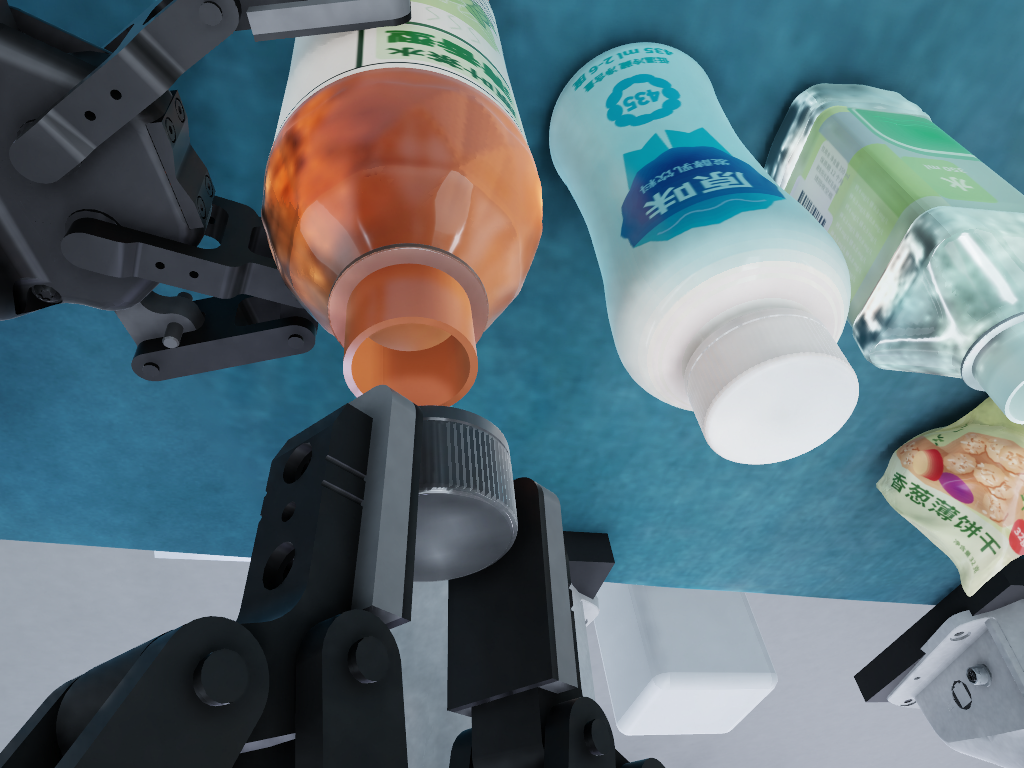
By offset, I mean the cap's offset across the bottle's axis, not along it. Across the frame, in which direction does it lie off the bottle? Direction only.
right

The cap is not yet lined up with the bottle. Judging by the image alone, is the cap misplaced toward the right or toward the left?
Toward the right

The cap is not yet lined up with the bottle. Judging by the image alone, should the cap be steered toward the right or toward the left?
Toward the left

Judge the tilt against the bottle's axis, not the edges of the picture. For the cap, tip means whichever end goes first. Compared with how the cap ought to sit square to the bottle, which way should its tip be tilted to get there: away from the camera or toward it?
Away from the camera

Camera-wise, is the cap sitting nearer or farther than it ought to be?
farther

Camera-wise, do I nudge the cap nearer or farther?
nearer

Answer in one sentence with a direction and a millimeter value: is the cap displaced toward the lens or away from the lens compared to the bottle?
It is displaced 8.7 mm away from the lens.
